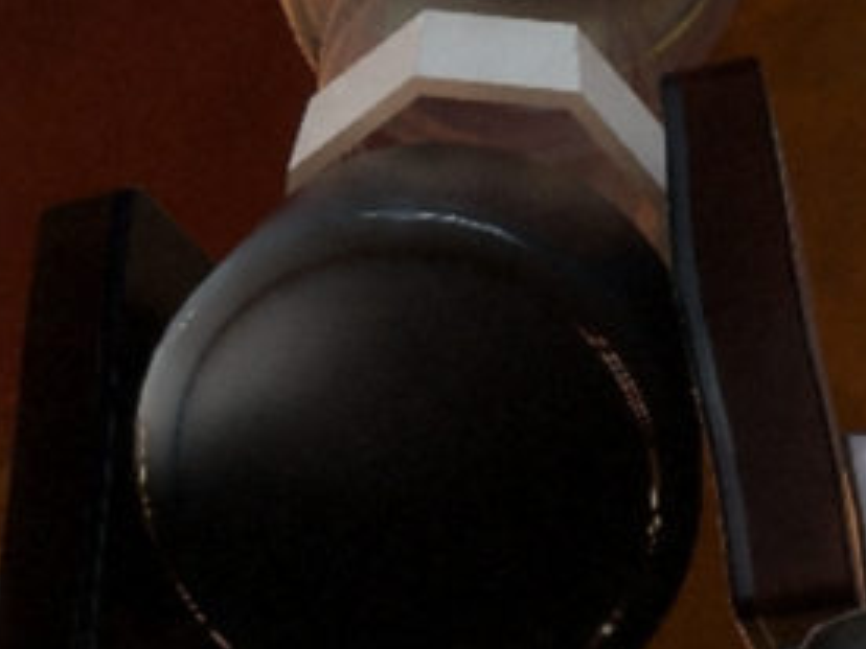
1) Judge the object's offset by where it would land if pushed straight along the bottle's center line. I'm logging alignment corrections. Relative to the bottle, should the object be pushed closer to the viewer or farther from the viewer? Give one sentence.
It should be pushed closer to the viewer.

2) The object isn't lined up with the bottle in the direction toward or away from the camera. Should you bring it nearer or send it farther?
Nearer

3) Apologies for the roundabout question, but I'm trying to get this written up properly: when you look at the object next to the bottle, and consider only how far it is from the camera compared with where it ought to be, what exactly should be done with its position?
Move it closer to the camera

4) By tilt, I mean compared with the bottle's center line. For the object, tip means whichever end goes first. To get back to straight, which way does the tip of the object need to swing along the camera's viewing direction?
Toward the camera

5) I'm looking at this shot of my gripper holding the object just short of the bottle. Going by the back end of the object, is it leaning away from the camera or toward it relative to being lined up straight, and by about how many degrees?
Toward the camera, 9°

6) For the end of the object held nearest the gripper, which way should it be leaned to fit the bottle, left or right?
right

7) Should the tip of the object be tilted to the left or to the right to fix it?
The tip should be tilted to the left.

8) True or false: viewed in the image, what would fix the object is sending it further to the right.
True

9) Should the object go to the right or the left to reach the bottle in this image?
The right
